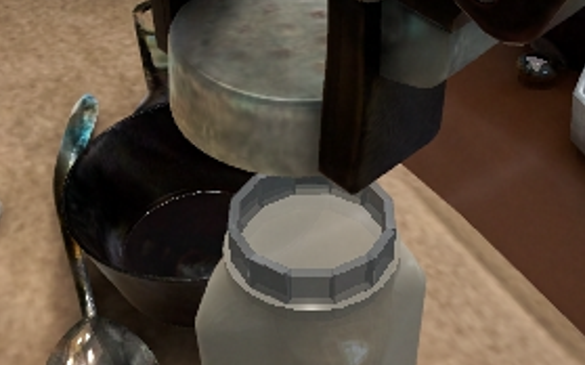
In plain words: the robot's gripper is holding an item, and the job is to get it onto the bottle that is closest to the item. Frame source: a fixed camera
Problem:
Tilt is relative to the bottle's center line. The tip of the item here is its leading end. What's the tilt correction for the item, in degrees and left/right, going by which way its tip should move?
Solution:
5.6° right
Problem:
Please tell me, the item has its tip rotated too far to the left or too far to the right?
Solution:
Too far to the left.
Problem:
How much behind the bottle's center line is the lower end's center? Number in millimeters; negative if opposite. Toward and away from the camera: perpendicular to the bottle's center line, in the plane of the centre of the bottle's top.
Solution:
-6.0
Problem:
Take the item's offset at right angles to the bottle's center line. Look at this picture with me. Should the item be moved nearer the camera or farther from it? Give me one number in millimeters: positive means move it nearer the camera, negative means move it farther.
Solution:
-6.0 mm
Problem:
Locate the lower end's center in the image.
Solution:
(284, 105)
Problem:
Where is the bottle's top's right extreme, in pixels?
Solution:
(396, 211)
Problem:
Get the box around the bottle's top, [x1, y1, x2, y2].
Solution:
[227, 160, 396, 276]
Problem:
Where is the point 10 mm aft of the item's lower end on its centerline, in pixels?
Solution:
(288, 58)
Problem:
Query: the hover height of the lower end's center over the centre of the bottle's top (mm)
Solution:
32.7
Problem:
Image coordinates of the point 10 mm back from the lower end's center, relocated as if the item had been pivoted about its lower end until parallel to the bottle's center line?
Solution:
(282, 58)
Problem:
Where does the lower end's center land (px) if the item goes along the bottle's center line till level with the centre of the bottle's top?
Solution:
(289, 234)
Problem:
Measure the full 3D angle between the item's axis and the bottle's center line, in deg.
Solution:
5.6
